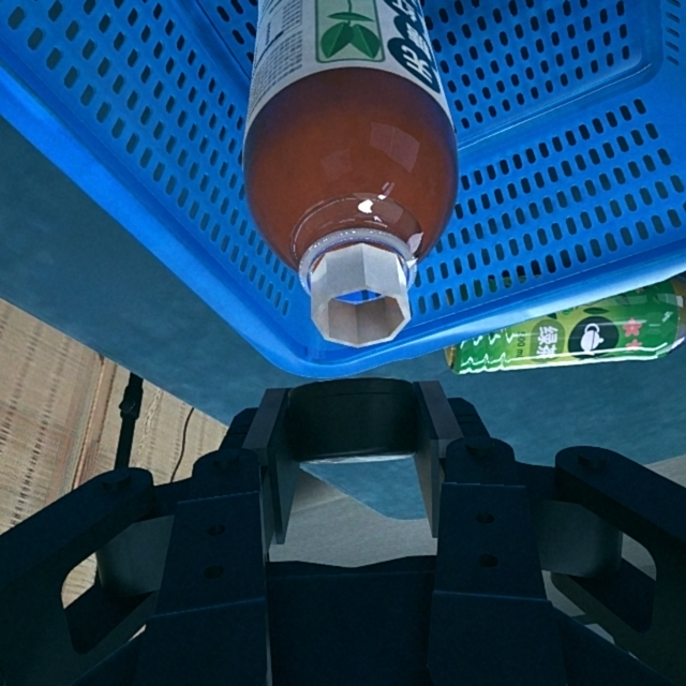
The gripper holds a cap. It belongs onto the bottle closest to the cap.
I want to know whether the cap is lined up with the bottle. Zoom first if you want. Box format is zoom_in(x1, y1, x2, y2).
zoom_in(210, 230, 450, 470)
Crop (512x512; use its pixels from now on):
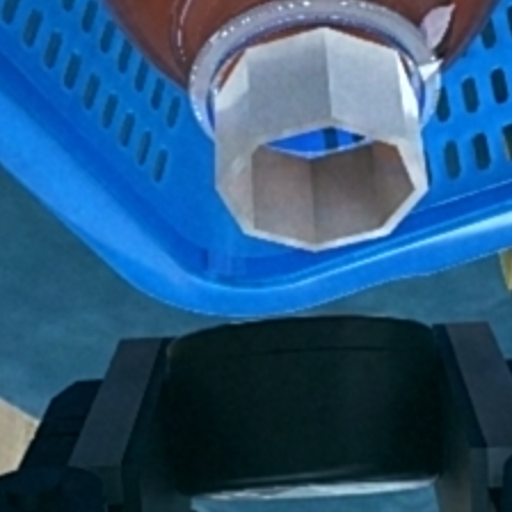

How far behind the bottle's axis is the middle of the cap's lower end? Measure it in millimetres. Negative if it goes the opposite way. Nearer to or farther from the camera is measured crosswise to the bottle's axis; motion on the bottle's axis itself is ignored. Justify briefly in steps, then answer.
Leading end at (301, 339), bottle at (323, 189)
Gap along the axis ≈ 17.6 mm
Pushed straight on, it lands at (294, 216)
Its miss has a component of 25.0 px away from the viewer
Scale that way ≈ 5.11 px/mm
Offset = 25.0 / 5.11 = 4.9 mm
So: 4.9

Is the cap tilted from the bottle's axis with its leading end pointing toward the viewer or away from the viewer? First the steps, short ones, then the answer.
If it were straight, the cap would be seen about 58° from end-on
It's seen about 81° from end-on
Its rear end leans 81 - 58 = 23° away from the viewer, so its leading end points toward the viewer
So: Toward

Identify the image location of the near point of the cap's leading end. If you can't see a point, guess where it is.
(297, 314)

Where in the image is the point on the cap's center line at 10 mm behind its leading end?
(306, 427)

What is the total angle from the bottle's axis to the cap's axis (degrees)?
22
